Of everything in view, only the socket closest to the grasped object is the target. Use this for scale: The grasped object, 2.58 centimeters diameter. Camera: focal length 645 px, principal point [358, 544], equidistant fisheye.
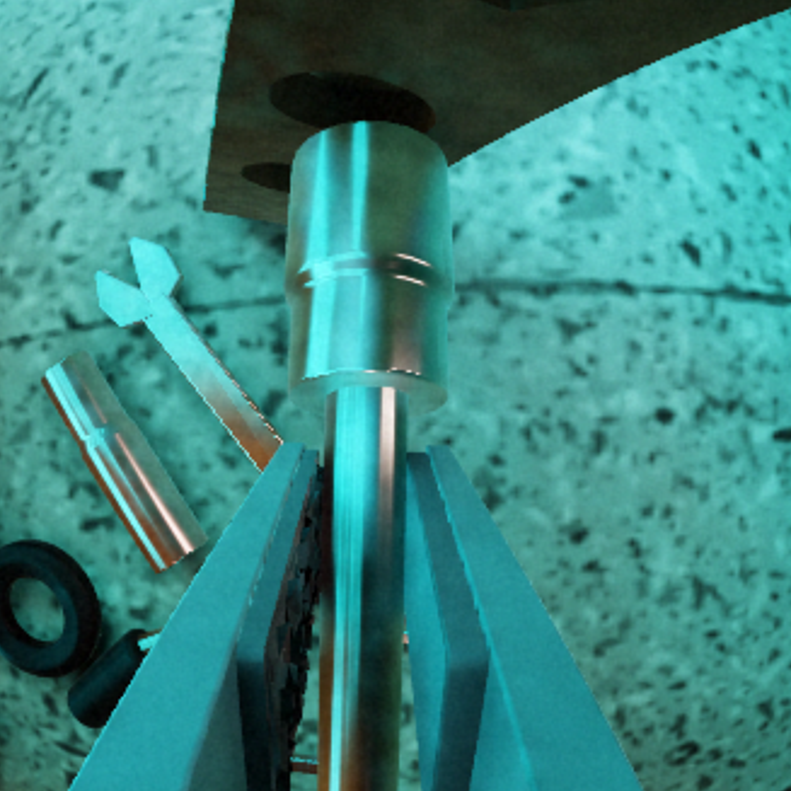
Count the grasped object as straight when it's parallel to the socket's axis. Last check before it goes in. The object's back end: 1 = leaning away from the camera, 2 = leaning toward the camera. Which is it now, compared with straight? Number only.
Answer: 2
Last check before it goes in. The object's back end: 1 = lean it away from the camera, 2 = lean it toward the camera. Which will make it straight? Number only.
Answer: 1
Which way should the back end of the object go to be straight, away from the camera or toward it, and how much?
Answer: Away from the camera, 22 degrees.
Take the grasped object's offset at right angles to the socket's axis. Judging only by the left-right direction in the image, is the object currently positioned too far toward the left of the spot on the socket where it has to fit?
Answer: No
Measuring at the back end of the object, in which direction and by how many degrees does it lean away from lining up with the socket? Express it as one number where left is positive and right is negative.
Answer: -7°
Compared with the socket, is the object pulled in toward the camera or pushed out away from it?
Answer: Pushed out
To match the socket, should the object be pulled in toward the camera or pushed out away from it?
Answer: Pulled in
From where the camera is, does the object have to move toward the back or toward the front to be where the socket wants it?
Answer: front
